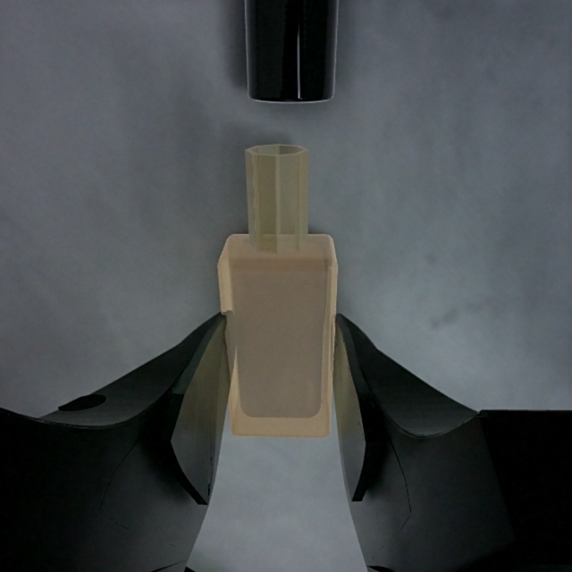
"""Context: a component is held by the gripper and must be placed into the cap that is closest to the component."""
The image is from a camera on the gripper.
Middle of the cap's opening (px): (291, 98)
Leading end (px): (276, 149)
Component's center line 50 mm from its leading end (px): (279, 314)
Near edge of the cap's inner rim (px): (291, 102)
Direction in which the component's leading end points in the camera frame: [-0.01, -0.89, -0.45]
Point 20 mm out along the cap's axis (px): (290, 178)
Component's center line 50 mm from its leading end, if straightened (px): (278, 313)

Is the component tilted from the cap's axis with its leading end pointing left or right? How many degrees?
Left, 0.5°

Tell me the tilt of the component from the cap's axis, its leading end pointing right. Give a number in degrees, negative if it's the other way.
-0.5

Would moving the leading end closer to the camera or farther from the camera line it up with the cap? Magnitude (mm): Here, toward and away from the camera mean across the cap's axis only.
Hard to tell from this view: somewhere between 9 mm closer and 2 mm farther. I'd look again from closer, or from another side.
